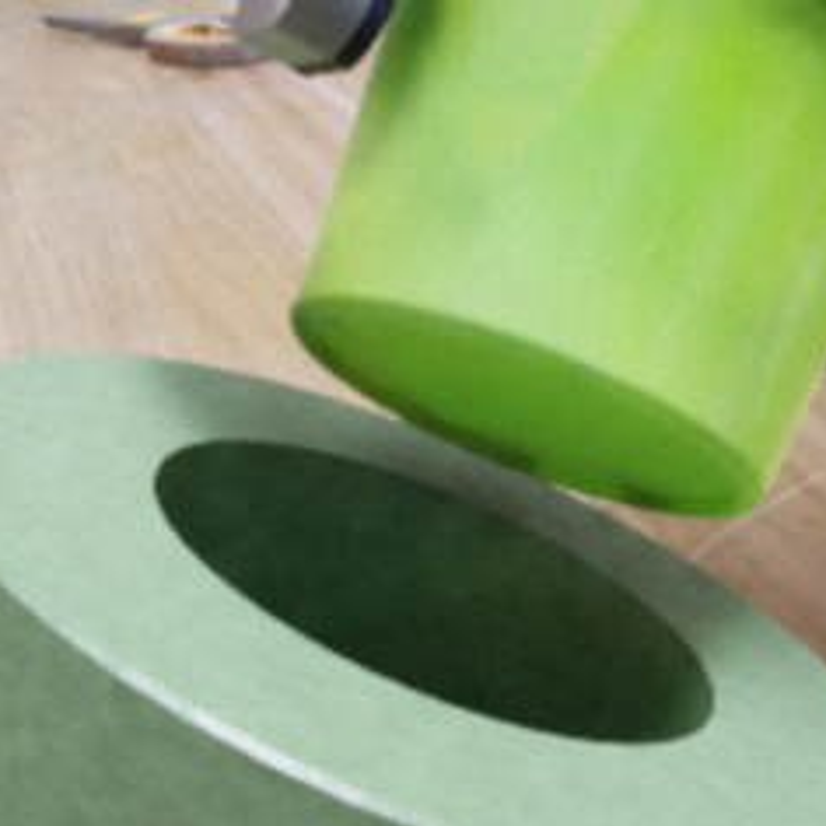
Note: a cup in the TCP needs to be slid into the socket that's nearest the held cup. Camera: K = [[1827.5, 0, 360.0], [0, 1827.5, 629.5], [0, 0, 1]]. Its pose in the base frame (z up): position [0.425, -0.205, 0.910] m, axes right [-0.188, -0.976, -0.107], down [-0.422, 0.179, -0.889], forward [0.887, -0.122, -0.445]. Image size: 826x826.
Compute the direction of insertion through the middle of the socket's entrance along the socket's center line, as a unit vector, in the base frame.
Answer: [0.03, 0.47, -0.88]
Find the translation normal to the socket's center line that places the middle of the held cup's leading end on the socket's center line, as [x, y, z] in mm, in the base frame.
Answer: [-6.8, 3.2, 1.5]
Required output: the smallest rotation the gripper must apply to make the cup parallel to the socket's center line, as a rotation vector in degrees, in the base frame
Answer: [-8, -22, -12]
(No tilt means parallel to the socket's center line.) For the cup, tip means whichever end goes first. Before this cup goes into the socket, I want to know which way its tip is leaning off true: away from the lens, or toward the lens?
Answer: Toward the lens
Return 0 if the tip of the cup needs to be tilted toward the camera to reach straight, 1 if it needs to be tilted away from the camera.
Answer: 1
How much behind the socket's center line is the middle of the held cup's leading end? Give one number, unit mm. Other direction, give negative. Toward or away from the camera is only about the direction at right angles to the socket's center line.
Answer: 7.6
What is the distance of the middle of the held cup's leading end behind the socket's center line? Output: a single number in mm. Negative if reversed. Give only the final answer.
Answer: 7.6
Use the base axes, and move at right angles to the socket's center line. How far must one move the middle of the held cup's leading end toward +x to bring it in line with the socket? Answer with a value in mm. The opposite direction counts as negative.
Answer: -6.8
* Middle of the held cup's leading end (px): (520, 418)
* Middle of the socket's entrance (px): (439, 578)
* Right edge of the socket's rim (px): (715, 700)
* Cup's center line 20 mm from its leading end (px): (611, 193)
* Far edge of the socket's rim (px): (473, 501)
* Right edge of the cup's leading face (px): (756, 513)
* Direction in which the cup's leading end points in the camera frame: [-0.38, 0.92, -0.10]
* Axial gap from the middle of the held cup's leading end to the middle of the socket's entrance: 12.4 mm
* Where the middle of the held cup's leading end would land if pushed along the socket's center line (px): (459, 554)
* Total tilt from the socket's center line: 27 deg
